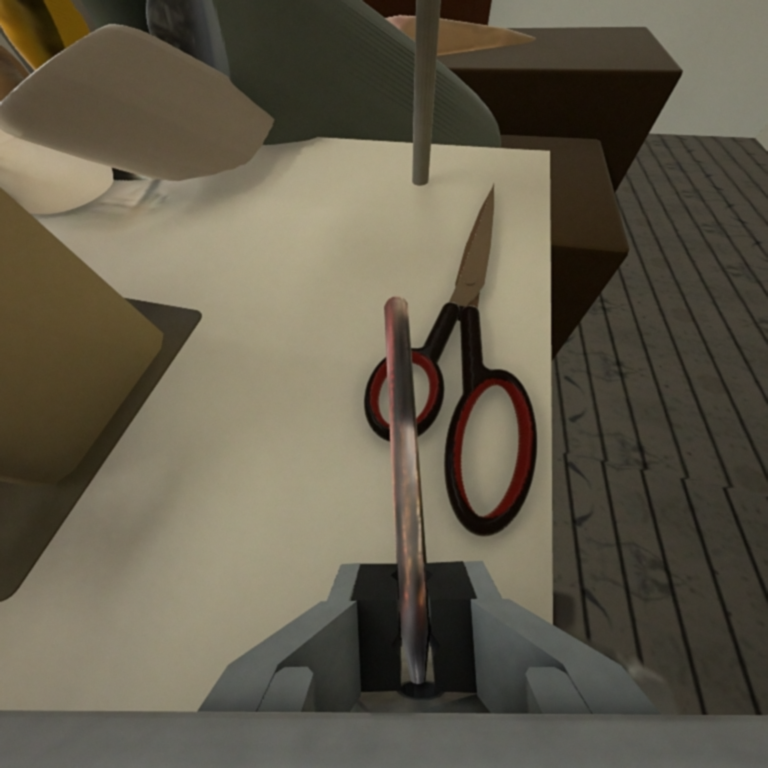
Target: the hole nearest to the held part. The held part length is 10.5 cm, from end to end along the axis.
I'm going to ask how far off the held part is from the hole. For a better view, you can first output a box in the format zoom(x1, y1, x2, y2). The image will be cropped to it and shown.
zoom(320, 490, 550, 720)
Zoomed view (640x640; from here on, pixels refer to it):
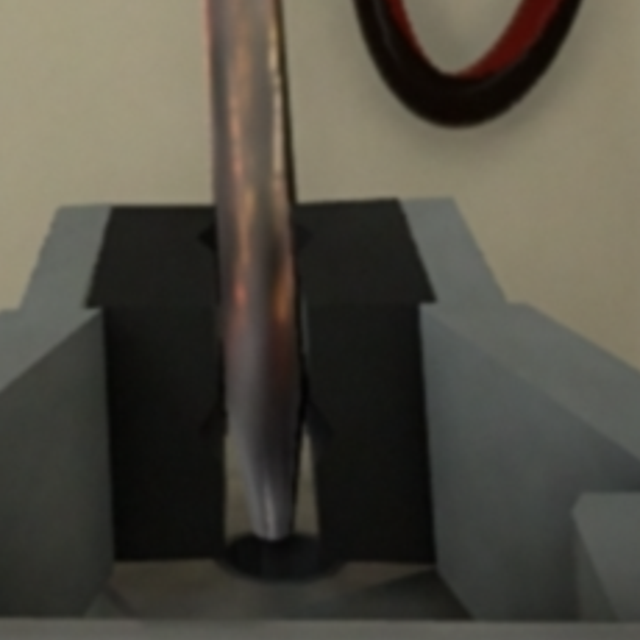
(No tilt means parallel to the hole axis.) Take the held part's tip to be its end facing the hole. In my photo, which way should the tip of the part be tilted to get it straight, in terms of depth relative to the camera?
Toward the camera
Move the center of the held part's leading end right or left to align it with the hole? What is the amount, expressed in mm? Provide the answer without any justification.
0 mm
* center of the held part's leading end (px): [273, 527]
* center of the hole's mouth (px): [278, 554]
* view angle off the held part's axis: 66.5 degrees
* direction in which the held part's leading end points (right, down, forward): [0.04, 0.93, -0.36]
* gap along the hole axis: 2 mm
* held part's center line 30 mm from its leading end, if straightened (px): [248, 124]
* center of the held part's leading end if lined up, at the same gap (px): [277, 529]
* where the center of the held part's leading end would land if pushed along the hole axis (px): [274, 553]
